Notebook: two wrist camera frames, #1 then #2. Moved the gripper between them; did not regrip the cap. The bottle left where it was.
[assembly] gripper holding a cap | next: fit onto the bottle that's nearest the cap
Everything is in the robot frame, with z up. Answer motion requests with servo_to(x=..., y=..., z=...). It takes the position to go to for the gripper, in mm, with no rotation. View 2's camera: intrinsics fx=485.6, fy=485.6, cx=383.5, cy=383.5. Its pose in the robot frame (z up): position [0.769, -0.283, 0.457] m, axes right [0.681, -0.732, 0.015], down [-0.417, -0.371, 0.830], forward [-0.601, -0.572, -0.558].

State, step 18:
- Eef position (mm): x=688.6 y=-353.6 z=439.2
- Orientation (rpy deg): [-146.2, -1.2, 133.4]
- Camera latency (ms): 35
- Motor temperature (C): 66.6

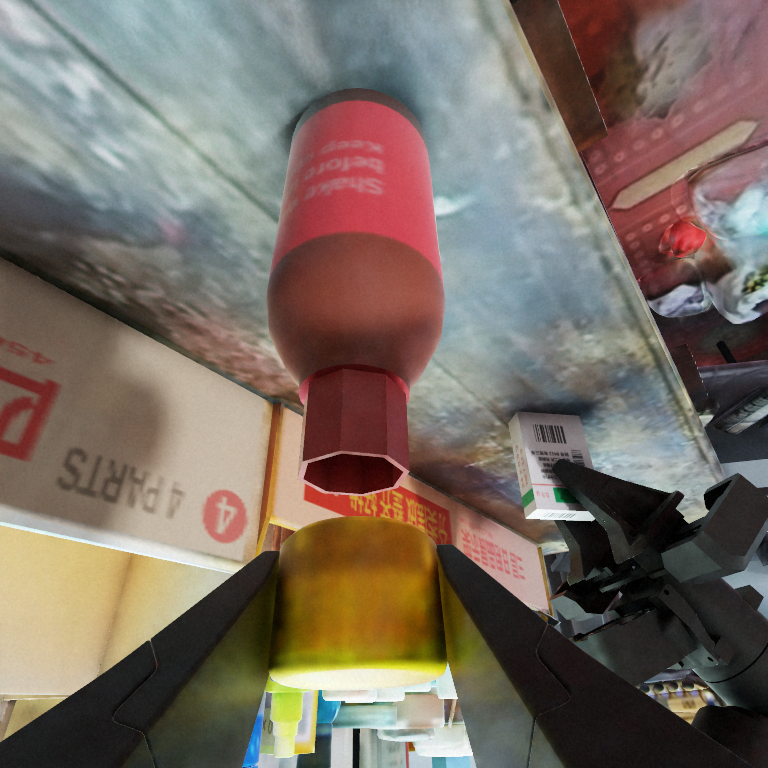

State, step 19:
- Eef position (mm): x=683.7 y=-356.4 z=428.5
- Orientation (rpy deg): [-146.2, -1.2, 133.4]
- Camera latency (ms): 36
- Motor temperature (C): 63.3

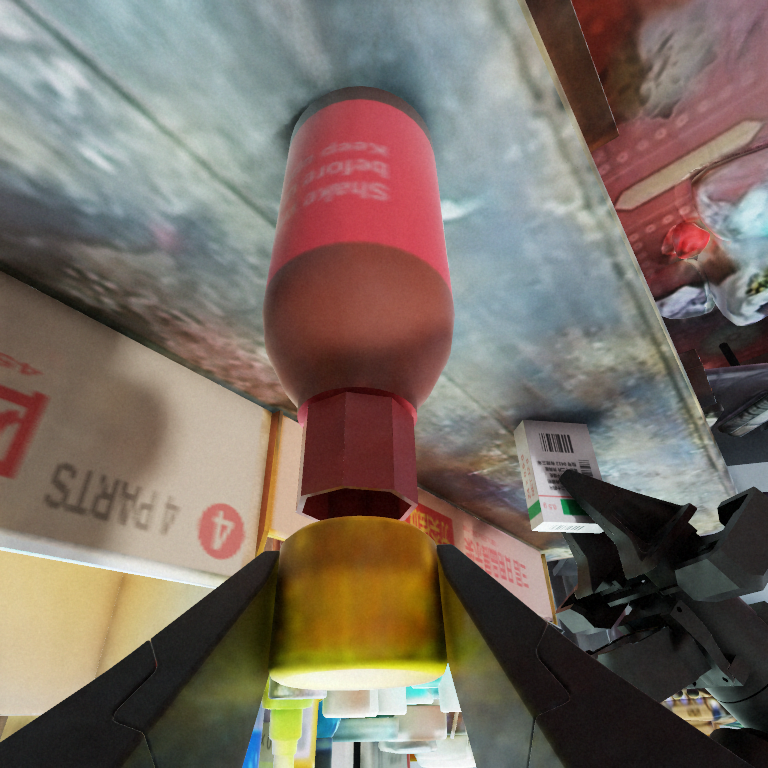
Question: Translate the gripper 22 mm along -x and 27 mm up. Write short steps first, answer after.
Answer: Now at x=683.7 y=-356.4 z=428.5
Move by x=-22.0 y=0.0 z=27.0
x: 683.7 - 22.0 = 661.7
y: -356.4 + 0.0 = -356.4
z: 428.5 + 27.0 = 455.5
Answer: servo_to(x=661.7, y=-356.4, z=455.5)
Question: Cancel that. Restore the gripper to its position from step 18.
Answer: servo_to(x=688.6, y=-353.6, z=439.2)
